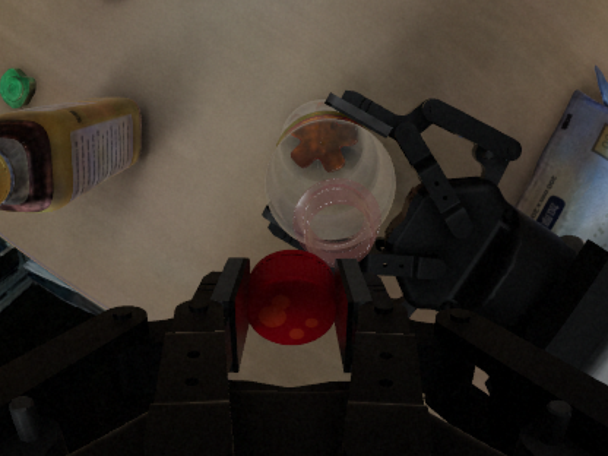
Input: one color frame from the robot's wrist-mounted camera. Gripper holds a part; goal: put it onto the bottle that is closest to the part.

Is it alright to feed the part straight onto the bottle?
No. Swing the part's rear end 12° nearer to the camera, pivoting on its leading end. Shift the part 17.7 mm to the right and 14.3 mm nearer to the camera. Then slide it straight on.
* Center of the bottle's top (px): [339, 235]
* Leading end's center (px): [291, 285]
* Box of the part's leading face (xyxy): [248, 249, 334, 317]
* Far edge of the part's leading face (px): [295, 317]
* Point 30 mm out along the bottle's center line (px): [347, 270]
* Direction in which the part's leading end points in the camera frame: [-0.04, -0.47, 0.88]
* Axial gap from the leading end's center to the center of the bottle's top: 6.5 mm
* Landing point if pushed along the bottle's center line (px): [292, 277]
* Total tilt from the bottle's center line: 12°
